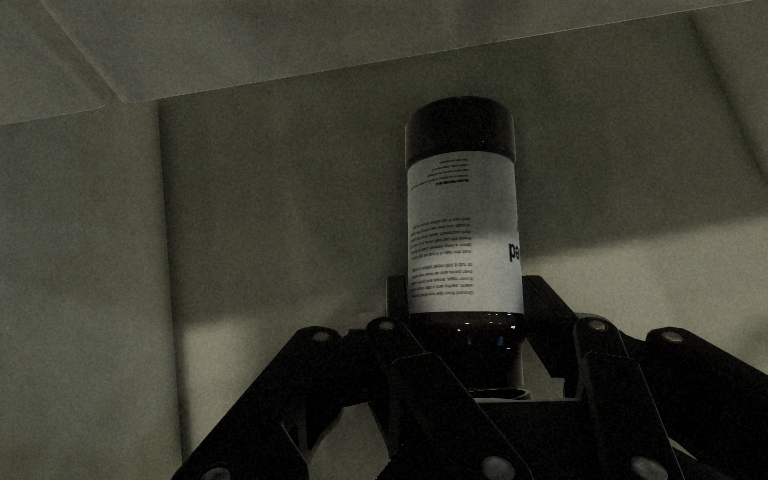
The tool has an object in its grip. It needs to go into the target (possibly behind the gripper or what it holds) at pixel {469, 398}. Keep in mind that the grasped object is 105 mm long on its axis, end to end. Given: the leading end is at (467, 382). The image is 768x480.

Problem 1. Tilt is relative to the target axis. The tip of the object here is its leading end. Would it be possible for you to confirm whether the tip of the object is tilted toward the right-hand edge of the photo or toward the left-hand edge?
It is tilted toward the left-hand edge.
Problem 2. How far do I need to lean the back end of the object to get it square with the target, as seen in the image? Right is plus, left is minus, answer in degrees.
-8°
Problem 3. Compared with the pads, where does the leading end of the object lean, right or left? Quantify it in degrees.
0 degrees
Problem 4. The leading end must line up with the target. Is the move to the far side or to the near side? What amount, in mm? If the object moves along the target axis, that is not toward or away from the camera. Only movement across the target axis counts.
Hard to tell from this view: probably between 0.0 mm and 13.0 mm to the far side. A closer look or another angle would help.
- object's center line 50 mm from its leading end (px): (462, 249)
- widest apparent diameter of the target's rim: 111 px
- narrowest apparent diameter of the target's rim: 14 px
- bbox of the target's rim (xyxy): [415, 389, 525, 408]
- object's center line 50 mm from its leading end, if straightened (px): (443, 251)
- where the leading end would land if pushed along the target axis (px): (470, 398)
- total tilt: 8 degrees
